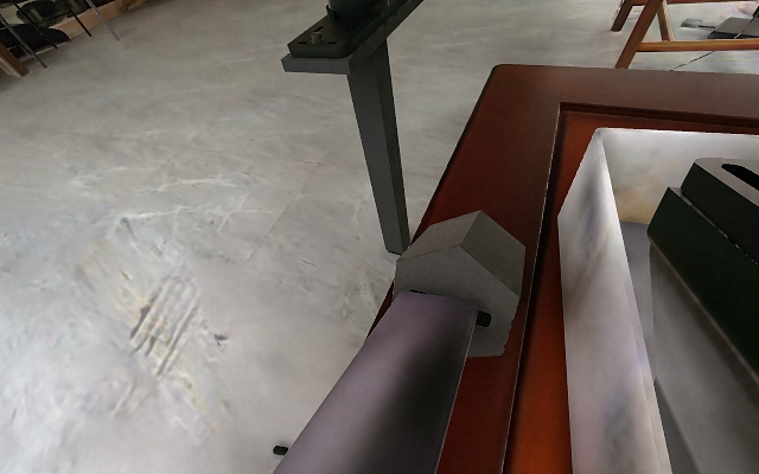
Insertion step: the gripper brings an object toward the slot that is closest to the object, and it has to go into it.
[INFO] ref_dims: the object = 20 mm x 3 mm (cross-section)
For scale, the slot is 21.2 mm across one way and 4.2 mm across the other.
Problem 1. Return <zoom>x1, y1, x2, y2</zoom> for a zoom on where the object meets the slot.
<zoom>300, 194, 580, 474</zoom>
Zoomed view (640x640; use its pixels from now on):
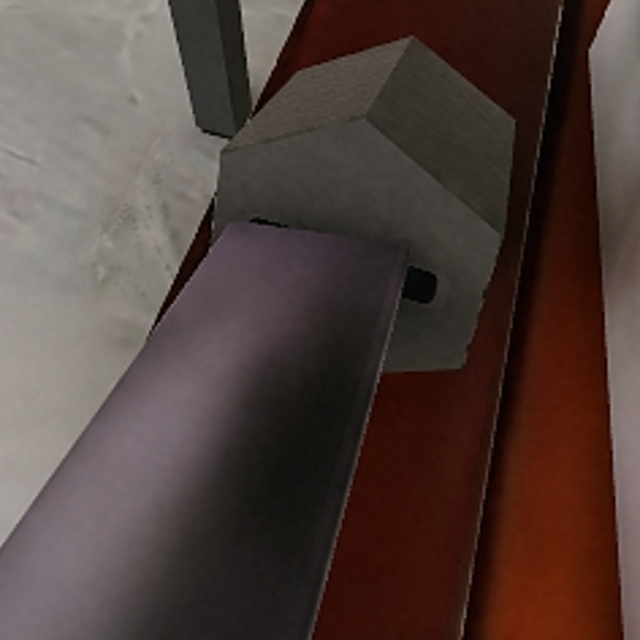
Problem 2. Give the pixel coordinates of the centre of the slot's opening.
(337, 259)
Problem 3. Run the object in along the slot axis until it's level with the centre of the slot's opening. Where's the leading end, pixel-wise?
(317, 237)
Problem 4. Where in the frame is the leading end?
(314, 243)
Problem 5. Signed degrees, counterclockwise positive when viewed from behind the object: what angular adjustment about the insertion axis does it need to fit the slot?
-11
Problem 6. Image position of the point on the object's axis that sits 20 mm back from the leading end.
(253, 367)
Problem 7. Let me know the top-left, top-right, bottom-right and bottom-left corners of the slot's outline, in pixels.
(249, 214), (440, 275), (432, 307), (245, 245)
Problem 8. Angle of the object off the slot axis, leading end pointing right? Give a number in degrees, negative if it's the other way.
-1
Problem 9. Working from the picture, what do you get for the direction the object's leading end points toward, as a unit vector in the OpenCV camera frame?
[0.42, -0.36, 0.84]
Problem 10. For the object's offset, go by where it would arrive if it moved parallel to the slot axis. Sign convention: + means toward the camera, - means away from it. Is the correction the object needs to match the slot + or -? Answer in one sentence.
The correction is -.
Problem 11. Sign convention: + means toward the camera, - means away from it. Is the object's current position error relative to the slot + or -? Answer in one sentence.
The error is +.
